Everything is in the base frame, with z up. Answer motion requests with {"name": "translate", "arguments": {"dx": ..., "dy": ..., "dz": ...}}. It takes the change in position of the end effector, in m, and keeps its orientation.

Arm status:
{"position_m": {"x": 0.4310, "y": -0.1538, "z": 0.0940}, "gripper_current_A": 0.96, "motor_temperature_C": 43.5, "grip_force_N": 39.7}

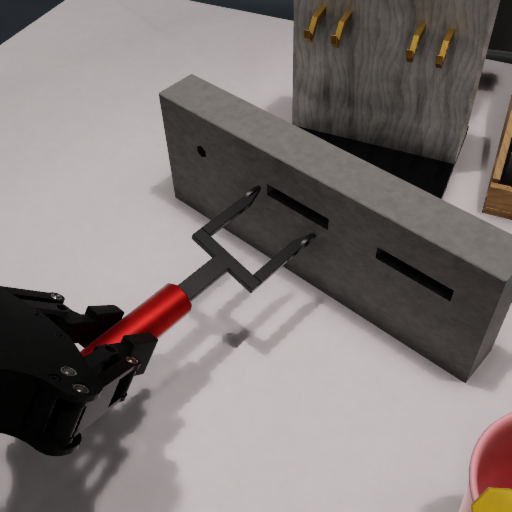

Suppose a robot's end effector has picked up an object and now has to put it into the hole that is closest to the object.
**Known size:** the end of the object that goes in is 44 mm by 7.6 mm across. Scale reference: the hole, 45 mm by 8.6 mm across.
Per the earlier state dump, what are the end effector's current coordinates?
{"x": 0.4310, "y": -0.1538, "z": 0.0940}
